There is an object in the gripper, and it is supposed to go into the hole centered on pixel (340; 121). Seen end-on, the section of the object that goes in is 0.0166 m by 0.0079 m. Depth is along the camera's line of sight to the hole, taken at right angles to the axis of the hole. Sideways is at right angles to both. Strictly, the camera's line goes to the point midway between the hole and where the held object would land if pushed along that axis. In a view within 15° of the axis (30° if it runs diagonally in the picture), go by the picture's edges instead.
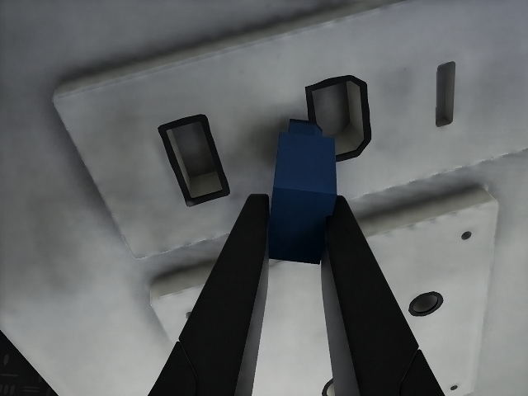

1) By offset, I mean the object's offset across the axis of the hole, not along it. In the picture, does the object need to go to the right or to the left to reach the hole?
It needs to go to the right.

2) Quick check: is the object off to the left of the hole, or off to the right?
It's off to the left.

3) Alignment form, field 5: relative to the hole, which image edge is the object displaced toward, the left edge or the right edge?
Left edge

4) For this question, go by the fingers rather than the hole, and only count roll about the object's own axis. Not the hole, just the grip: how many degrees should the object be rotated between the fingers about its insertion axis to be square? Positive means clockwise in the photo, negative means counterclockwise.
-6°

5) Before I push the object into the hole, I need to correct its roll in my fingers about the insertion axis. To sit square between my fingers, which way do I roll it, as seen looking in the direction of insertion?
Counterclockwise

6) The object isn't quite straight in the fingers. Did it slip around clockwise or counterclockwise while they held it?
It slipped around clockwise, 6 degrees.

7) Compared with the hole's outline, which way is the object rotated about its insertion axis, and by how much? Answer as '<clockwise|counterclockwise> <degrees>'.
clockwise 16

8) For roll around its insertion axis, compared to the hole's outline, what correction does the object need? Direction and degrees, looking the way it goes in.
Counterclockwise 16°

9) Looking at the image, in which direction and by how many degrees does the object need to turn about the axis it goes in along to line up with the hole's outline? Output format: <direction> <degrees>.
counterclockwise 16

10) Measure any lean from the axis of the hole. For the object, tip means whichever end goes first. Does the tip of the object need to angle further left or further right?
Further left
